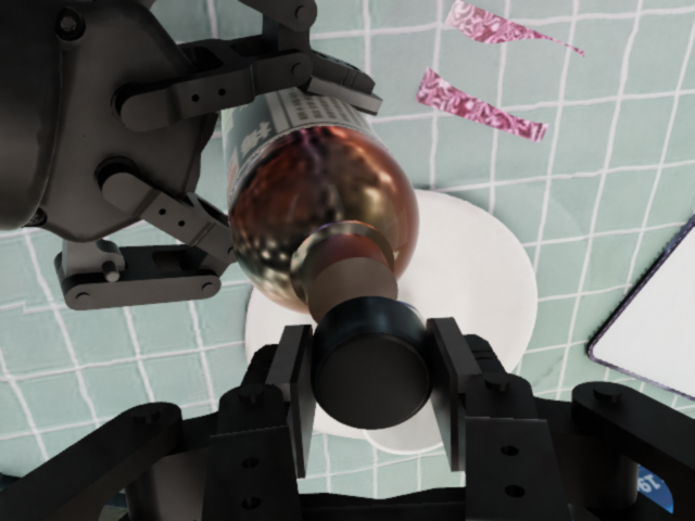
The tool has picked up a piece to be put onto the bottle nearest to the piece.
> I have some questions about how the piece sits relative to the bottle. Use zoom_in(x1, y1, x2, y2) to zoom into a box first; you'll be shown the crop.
zoom_in(210, 260, 430, 480)
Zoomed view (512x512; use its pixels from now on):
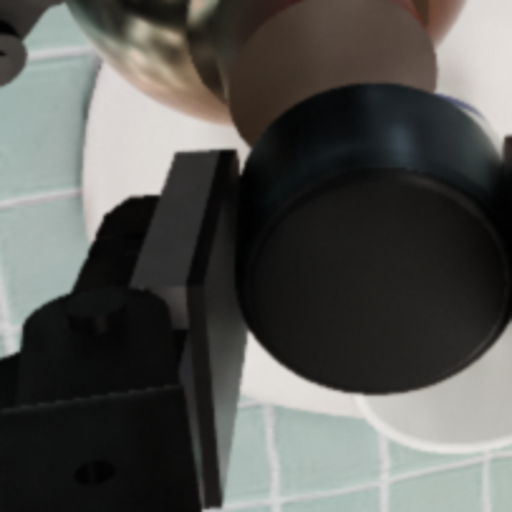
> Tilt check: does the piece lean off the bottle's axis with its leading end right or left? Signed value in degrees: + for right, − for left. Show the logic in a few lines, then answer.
Leading end at [372, 199]
10 mm back along its center line: [376, 252]
If it were straight, that would be at [393, 256]
The difference has a component of 14.6 px left
At about 9.3 px/mm, that's 14.6 / 9.3 = 1.6 mm
Its back end leans asin(1.6 / 10) = 9° that way, so its leading end points right
Answer: 9
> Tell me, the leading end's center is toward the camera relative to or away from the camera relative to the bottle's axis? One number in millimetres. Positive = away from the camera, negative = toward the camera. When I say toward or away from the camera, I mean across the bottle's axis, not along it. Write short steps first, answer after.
Leading end at [372, 199], bottle at [334, 86]
Gap along the axis ≈ 10.1 mm
Pushed straight on, it lands at [352, 147]
Its miss has a component of 63.3 px away from the camera
Scale that way ≈ 6.82 px/mm
Offset = 63.3 / 6.82 = 9.3 mm
Answer: 9.3
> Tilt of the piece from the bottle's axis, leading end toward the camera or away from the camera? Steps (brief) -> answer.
Leading end at [372, 199]
10 mm back along its center line: [376, 252]
If it were straight, that would be at [393, 256]
The difference has a component of 9.0 px toward the camera
At about 7.0 px/mm, that's 9.0 / 7.0 = 1.3 mm
Its back end leans asin(1.3 / 10) = 7° that way, so its leading end points away from the camera
Answer: away
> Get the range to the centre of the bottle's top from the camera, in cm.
16.2 cm
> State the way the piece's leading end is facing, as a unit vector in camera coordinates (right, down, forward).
[-0.01, -0.43, 0.90]
